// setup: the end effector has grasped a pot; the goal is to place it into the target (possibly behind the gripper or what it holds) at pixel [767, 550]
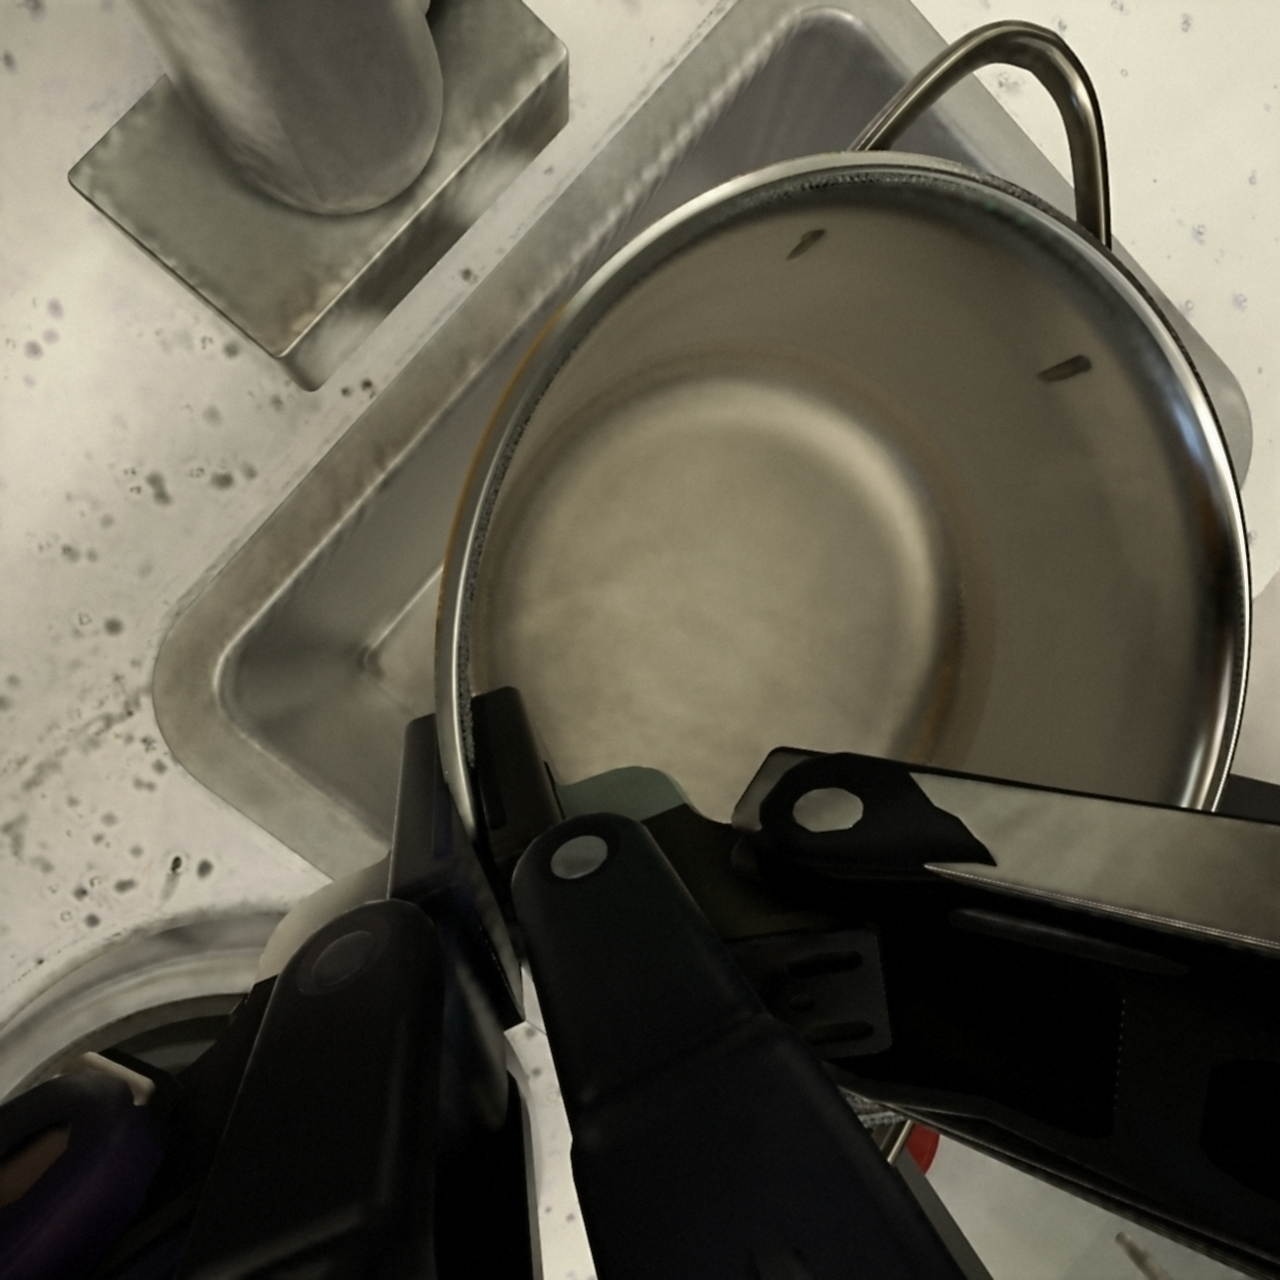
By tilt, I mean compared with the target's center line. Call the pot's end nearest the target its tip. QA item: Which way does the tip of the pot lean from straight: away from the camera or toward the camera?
The tip leans 9.2° toward the camera.

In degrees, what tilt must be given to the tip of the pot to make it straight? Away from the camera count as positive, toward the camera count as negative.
+9.2°

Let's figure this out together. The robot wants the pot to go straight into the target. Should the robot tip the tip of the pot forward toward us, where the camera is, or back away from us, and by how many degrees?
Back away from us, 9.2 degrees.

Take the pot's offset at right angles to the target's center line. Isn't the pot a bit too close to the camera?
Yes

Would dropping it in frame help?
No

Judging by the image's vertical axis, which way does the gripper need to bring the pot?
Up

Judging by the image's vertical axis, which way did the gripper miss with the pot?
Down

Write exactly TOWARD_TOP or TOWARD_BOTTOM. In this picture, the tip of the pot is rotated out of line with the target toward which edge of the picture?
TOWARD_TOP

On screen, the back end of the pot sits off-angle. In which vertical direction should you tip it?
Up

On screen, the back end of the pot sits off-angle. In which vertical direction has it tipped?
Down
